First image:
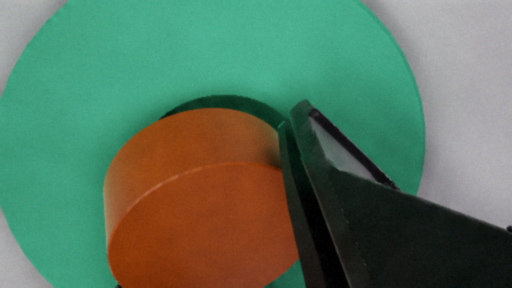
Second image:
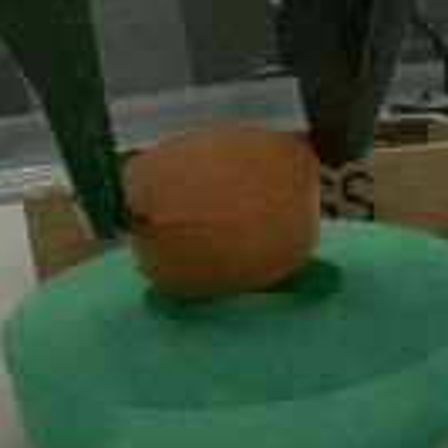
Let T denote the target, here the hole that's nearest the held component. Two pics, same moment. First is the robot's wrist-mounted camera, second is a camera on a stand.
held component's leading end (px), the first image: (201, 184)
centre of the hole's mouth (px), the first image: (222, 179)
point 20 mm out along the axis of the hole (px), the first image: (231, 232)
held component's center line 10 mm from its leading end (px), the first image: (211, 222)
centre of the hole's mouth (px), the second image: (242, 284)
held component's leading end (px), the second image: (225, 237)
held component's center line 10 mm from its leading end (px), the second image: (217, 191)
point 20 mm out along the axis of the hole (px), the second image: (230, 177)
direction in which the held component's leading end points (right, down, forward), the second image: [0.11, 0.80, 0.59]
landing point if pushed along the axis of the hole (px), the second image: (230, 276)
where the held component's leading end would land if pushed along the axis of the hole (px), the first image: (199, 167)
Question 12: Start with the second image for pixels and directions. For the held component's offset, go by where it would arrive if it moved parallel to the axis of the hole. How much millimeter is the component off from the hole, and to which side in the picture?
2 mm to the left
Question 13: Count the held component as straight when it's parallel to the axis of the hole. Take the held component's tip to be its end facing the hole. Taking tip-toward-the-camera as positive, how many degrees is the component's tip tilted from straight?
-18 degrees
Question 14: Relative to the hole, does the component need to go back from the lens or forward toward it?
Forward toward the lens, 5 mm.
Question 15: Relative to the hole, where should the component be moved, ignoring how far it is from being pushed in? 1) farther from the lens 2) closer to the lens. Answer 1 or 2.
2
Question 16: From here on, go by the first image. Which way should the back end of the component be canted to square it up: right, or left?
It should be canted left.
